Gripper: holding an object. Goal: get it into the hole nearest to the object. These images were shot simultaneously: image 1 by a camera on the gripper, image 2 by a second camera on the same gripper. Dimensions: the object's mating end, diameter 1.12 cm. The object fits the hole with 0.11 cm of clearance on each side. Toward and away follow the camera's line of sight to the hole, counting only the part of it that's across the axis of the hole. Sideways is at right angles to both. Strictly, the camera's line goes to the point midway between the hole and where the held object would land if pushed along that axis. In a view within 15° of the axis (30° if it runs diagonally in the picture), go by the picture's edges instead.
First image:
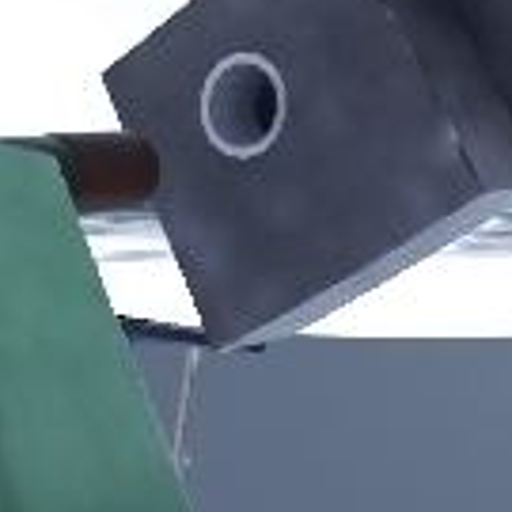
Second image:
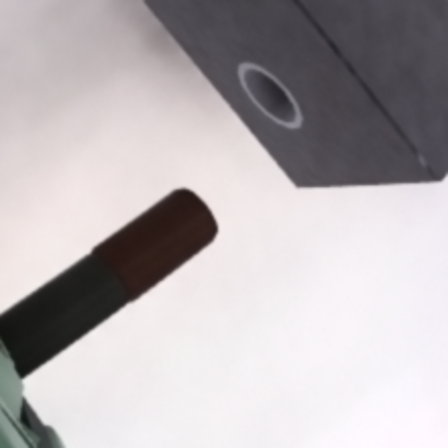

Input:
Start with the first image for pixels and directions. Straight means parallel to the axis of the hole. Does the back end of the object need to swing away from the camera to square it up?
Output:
Yes

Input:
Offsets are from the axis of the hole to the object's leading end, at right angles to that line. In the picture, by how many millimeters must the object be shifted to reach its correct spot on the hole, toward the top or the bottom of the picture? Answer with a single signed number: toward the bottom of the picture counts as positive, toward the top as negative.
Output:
-9.6 mm
